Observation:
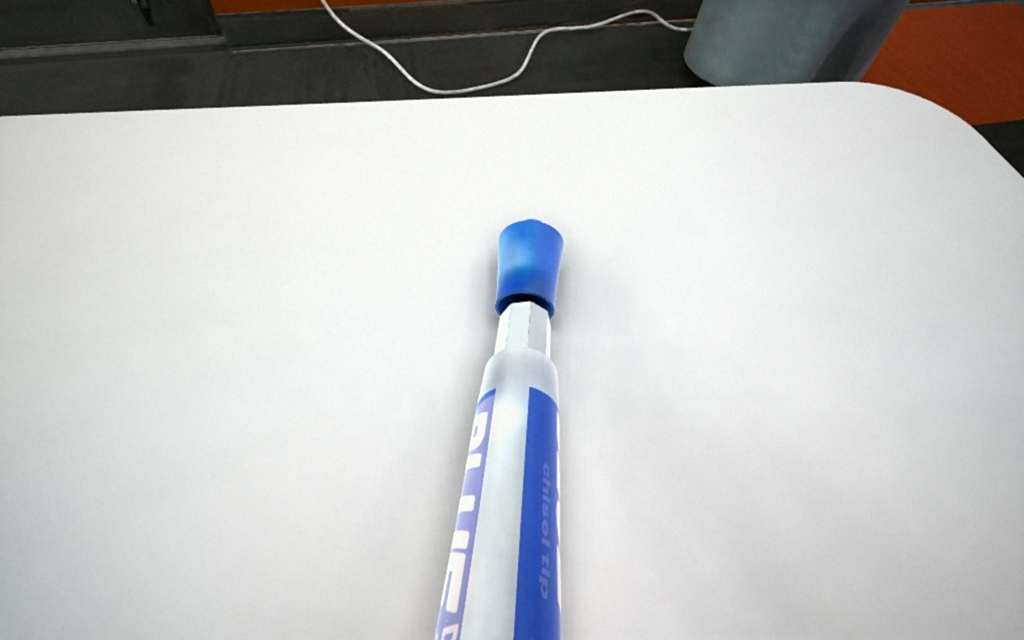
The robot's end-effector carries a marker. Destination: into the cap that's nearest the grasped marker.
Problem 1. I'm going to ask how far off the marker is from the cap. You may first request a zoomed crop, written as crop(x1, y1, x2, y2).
crop(360, 230, 670, 540)
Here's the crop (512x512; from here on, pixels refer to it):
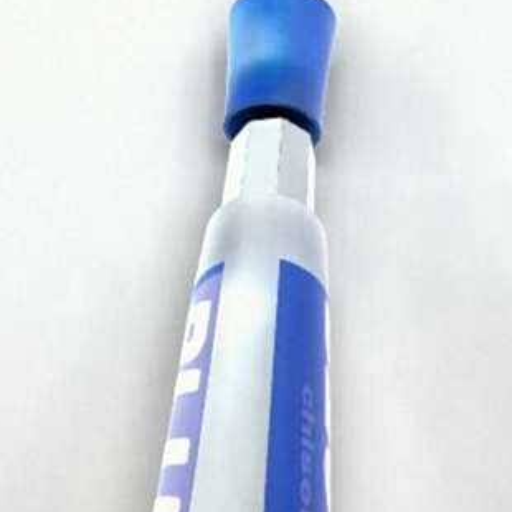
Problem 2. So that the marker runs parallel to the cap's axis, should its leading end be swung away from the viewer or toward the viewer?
Toward
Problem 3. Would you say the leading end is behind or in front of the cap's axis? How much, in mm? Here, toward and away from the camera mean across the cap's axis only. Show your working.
Leading end at [273, 151], cap at [272, 131]
Gap along the axis ≈ 5.7 mm
Pushed straight in, it lands at [276, 121]
Its miss has a component of 10.0 px toward the viewer
Scale that way ≈ 3.61 px/mm
Offset = 10.0 / 3.61 = 2.8 mm
Final answer: In front, 2.8 mm
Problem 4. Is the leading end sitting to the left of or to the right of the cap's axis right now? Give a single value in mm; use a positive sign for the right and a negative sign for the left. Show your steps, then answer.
Leading end at [273, 151], cap at [272, 131]
Gap along the axis ≈ 5.7 mm
Pushed straight in, it lands at [276, 121]
Its miss has a component of 3.1 px to the right
Scale that way ≈ 6.32 px/mm
Offset = 3.1 / 6.32 = 0.5 mm
Final answer: 0.5
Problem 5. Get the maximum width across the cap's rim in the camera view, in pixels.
89 px
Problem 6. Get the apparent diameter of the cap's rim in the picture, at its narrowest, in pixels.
50 px
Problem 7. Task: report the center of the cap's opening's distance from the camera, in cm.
13.0 cm
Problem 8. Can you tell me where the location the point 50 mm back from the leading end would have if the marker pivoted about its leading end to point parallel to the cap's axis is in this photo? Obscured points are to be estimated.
[240, 501]
